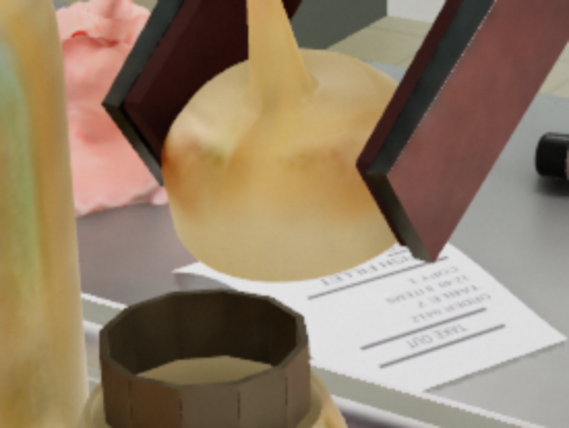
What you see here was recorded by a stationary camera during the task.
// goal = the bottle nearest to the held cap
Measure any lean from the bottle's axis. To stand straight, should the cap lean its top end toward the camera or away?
away

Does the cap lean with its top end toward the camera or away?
toward

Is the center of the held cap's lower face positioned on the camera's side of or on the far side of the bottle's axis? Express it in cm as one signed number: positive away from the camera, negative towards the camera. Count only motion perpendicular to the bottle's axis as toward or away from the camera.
-0.02

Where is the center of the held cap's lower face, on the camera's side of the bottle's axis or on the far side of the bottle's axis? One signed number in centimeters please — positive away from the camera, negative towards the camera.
-0.02

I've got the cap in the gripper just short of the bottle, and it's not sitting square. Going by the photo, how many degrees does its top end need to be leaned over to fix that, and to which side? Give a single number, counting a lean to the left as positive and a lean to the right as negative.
-8°

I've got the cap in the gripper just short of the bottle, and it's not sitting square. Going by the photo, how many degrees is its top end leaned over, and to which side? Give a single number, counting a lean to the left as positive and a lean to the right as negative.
8°

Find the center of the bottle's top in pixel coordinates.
(203, 335)

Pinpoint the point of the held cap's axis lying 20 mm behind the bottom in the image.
(282, 101)

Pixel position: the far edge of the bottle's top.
(203, 288)

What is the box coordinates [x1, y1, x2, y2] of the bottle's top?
[100, 289, 306, 387]

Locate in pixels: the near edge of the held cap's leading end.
(311, 284)

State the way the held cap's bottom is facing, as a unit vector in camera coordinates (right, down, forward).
[0.19, 0.72, 0.67]

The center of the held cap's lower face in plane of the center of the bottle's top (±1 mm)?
no

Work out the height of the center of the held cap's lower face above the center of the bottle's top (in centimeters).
2.41

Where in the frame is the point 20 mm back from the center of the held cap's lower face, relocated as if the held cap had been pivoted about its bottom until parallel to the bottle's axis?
(298, 86)

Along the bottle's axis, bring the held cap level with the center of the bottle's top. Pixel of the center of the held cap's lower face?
(304, 332)
